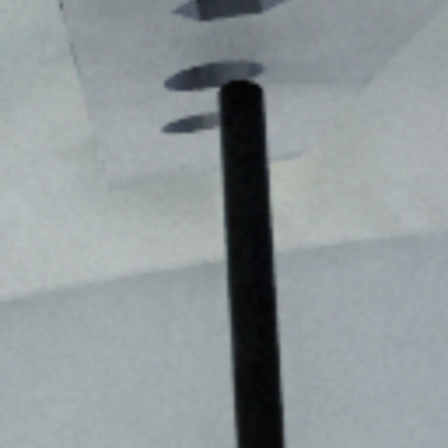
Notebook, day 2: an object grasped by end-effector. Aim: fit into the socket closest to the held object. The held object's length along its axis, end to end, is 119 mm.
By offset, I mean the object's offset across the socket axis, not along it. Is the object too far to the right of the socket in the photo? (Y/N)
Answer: Y
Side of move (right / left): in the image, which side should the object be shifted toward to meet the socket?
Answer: Left
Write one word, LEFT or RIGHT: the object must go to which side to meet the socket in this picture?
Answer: LEFT
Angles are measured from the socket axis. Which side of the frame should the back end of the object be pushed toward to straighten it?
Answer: Right
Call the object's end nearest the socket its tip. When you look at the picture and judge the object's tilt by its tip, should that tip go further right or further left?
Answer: The tip should go further left.
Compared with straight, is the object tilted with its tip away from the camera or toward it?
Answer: It's tilted with its tip away from the camera.
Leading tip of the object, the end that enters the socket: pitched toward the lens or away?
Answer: Away
